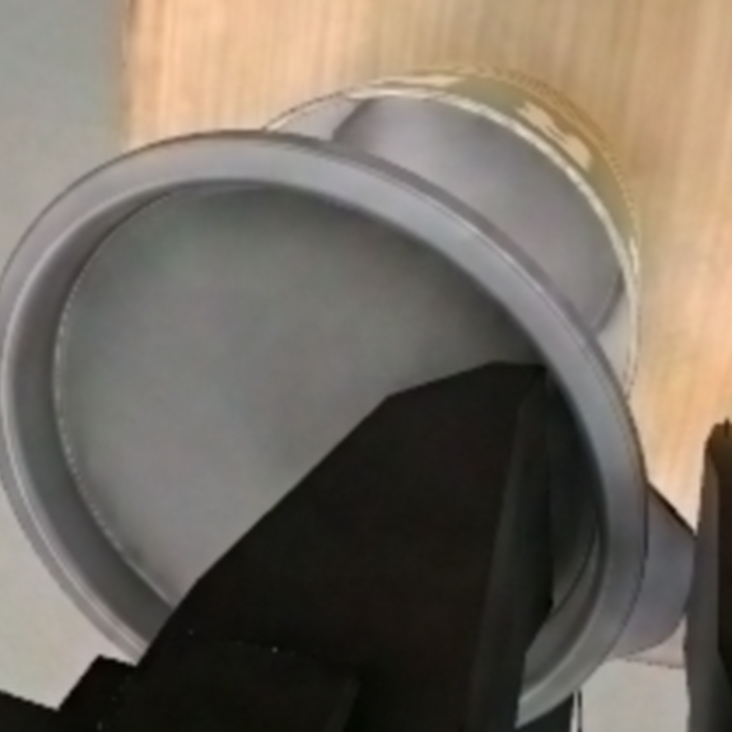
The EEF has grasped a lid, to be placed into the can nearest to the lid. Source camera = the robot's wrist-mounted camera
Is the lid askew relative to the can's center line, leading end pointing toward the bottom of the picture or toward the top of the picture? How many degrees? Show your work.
Leading end at [305, 457]
10 mm back along its center line: [265, 513]
If it were straight, that would be at [269, 508]
The difference has a component of 5.5 px toward the bottom of the picture
At about 9.58 px/mm, that's 5.5 / 9.58 = 0.6 mm
Its rear end leans asin(0.6 / 10) = 3° that way, so its leading end points toward the top of the picture
Answer: up, 3°
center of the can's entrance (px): [396, 329]
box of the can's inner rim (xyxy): [187, 95, 629, 526]
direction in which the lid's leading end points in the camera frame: [0.21, -0.35, 0.91]
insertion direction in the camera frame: [0.17, -0.29, 0.94]
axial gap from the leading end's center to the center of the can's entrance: 36.8 mm
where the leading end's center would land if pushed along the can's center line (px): [398, 328]
